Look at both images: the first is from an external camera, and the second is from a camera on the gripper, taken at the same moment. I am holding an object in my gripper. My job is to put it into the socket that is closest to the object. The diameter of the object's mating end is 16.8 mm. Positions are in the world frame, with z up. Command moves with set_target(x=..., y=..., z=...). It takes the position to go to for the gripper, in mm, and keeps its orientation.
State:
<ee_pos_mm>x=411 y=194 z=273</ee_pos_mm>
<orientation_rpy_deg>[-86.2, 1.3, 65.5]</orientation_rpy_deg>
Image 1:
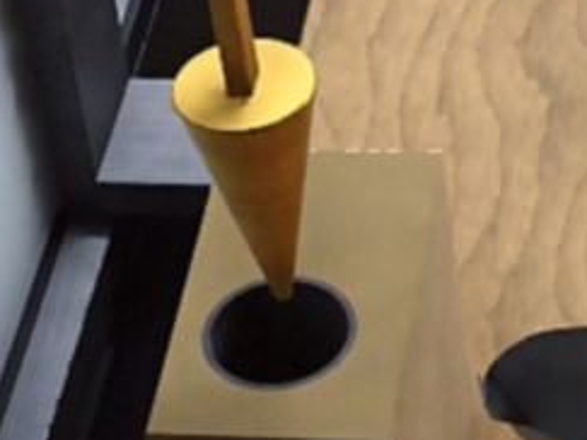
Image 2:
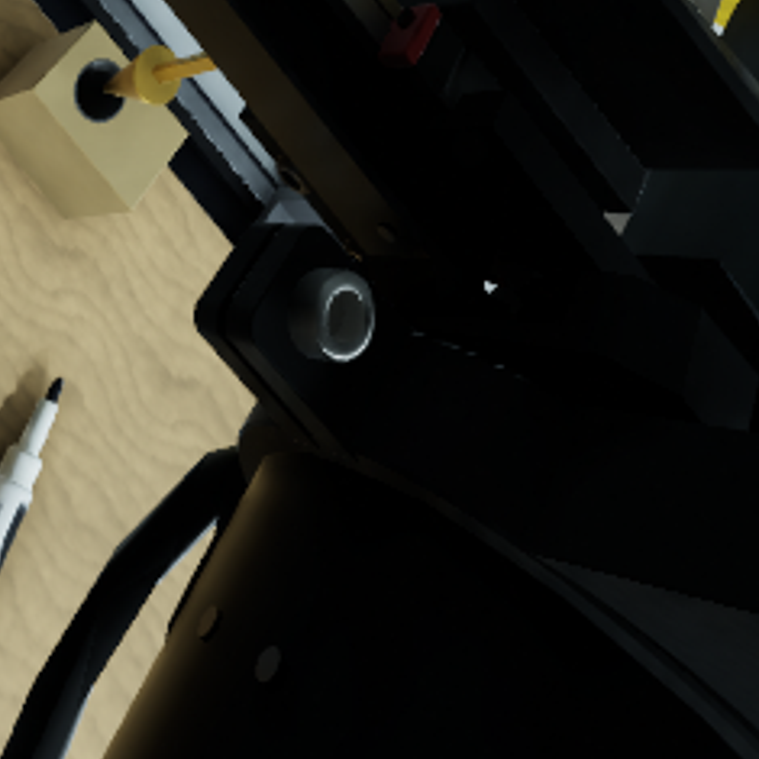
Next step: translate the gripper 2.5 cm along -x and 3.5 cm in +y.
set_target(x=386, y=229, z=273)
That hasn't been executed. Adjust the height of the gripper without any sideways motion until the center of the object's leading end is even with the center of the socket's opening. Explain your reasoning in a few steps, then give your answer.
Now at x=411 y=194 z=273
Move by x=0 y=0 z=-8
x: 411 + 0 = 411
y: 194 + 0 = 194
z: 273 - 8 = 265
=> set_target(x=411, y=194, z=265)
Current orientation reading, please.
[-86.2, 1.3, 65.5]
